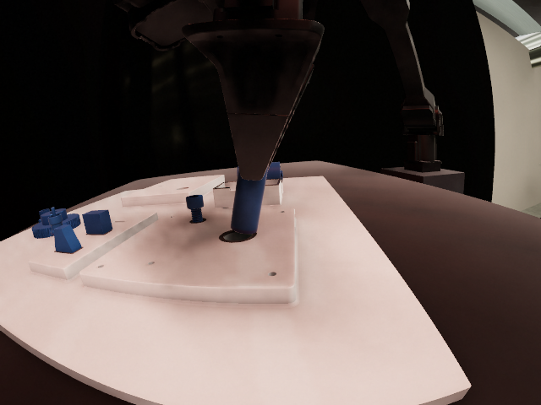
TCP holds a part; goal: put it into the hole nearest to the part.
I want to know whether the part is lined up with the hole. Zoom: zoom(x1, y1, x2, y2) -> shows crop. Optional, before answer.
zoom(200, 150, 300, 250)
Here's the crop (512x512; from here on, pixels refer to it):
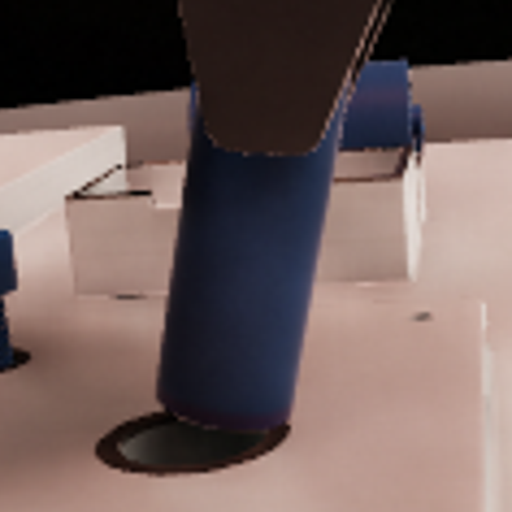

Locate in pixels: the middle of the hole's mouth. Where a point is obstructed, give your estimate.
(193, 437)

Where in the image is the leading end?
(223, 404)

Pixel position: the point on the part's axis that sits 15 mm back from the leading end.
(242, 281)

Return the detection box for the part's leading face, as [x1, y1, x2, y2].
[154, 378, 292, 434]

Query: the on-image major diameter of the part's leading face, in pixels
139

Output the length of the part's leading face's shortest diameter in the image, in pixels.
52

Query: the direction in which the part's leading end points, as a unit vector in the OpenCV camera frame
[-0.17, 0.95, 0.26]

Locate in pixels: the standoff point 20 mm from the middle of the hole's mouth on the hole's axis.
(172, 265)

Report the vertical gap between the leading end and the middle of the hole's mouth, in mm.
2.5

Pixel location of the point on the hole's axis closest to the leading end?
(190, 416)

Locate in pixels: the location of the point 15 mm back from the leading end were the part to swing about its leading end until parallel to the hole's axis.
(209, 278)

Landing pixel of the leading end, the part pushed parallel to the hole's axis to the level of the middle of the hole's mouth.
(225, 425)

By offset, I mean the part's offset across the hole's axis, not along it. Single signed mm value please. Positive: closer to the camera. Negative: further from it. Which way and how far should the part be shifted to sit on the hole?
2.7

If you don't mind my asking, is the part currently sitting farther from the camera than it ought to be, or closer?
farther

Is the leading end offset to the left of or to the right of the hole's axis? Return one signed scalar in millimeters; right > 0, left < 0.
3.9

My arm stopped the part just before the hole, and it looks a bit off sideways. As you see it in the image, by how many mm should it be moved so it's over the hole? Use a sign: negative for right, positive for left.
+3.9 mm

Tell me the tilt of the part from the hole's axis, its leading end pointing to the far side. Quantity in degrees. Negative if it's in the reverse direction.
4

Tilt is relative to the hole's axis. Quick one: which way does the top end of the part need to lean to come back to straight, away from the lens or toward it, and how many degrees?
Away from the lens, 4°

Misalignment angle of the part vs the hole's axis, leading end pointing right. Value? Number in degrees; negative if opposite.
-14
